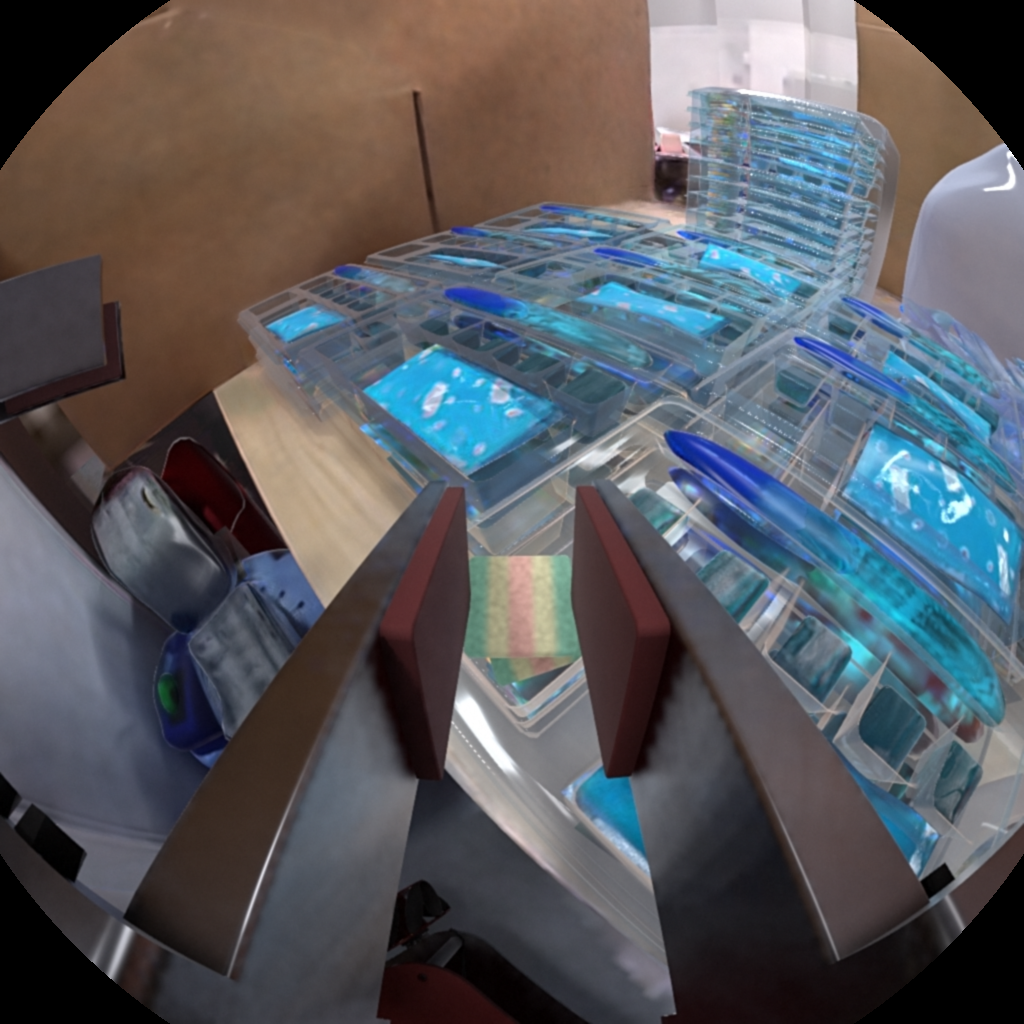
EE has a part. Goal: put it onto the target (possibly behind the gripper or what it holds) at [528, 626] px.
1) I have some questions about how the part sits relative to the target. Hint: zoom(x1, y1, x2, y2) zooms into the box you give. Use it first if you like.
zoom(430, 520, 640, 730)
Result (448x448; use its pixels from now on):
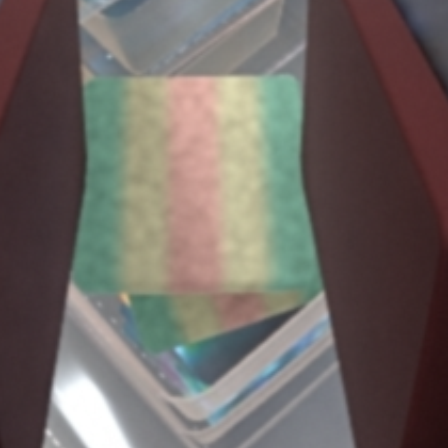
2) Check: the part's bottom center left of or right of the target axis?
left
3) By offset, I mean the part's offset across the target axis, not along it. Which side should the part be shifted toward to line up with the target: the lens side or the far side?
the far side
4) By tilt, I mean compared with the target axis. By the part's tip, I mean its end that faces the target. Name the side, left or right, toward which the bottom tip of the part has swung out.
left
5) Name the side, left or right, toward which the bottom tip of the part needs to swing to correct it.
right
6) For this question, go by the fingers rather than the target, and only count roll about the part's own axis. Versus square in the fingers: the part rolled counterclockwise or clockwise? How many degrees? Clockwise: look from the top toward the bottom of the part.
0°
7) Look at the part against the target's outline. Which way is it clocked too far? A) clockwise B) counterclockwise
A
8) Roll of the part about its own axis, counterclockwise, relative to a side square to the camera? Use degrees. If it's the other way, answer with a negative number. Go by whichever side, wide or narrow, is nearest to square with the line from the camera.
2
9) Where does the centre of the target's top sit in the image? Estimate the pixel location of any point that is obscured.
(209, 227)
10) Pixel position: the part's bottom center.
(193, 187)
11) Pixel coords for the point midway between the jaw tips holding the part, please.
(193, 56)
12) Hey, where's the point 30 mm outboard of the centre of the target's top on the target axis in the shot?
(183, 60)
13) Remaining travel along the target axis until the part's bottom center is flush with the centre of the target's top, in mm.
12.5 mm
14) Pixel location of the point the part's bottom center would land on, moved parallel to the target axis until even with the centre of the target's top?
(203, 242)
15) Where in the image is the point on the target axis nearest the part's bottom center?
(200, 170)
